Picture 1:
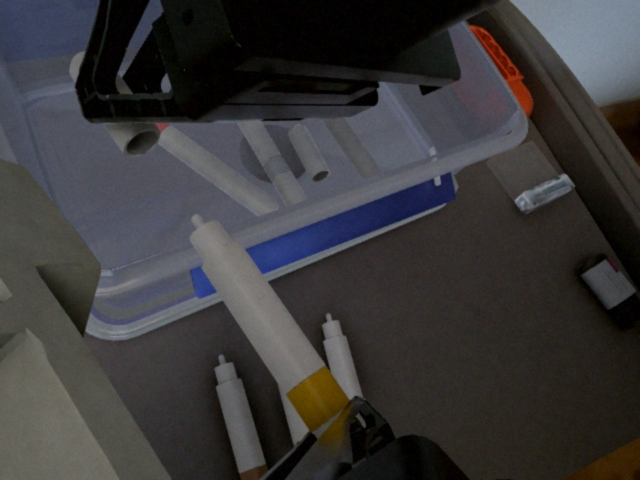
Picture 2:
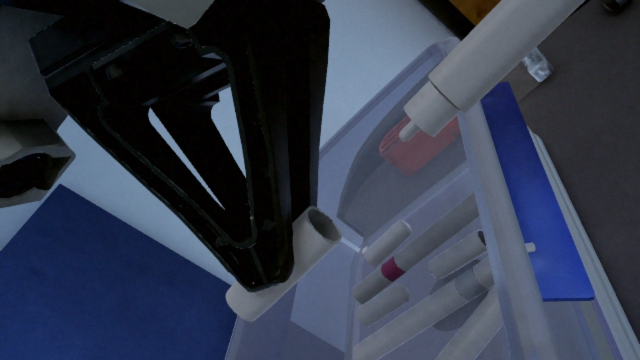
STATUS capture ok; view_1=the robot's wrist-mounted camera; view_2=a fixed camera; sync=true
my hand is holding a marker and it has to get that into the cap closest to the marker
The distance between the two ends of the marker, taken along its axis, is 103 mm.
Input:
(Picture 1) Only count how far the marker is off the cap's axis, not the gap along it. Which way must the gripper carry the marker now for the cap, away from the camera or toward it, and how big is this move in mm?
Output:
Away from the camera, 2.2 mm.
